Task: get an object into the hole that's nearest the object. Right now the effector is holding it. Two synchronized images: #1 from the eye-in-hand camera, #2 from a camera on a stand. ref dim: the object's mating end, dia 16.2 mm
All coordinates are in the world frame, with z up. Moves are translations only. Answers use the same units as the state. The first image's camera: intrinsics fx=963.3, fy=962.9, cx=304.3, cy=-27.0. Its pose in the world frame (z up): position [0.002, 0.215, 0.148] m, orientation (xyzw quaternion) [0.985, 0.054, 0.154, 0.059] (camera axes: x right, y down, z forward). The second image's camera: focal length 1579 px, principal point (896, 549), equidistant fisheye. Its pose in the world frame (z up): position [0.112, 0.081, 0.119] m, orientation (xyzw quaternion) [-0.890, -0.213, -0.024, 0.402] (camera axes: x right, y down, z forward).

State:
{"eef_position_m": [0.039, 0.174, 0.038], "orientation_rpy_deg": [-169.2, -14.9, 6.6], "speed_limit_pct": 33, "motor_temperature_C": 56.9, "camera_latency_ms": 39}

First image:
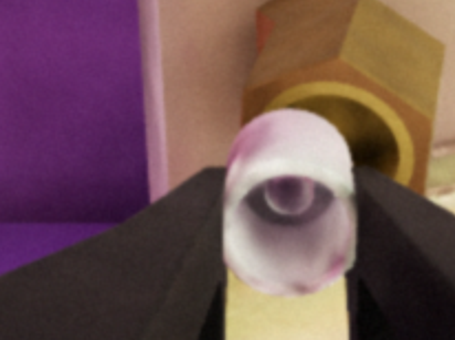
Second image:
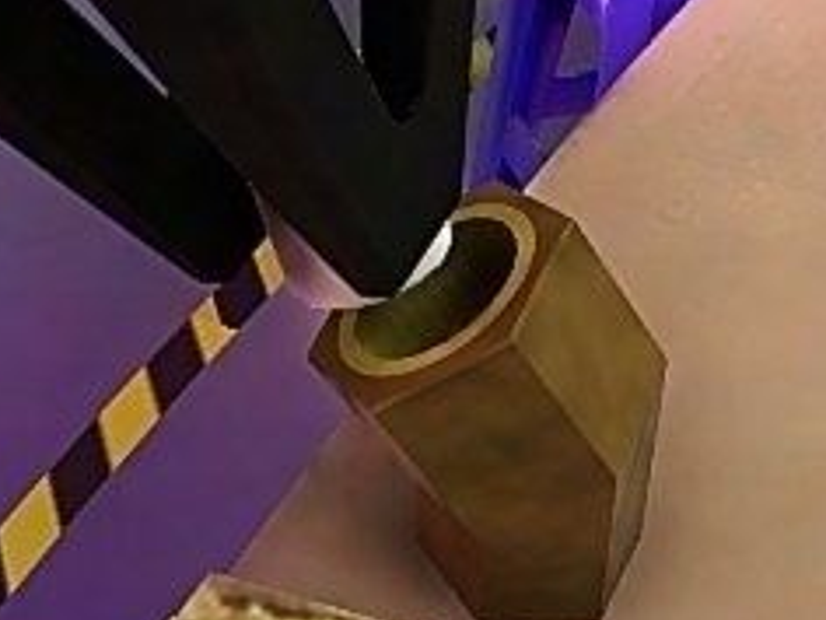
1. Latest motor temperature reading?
56.9 C
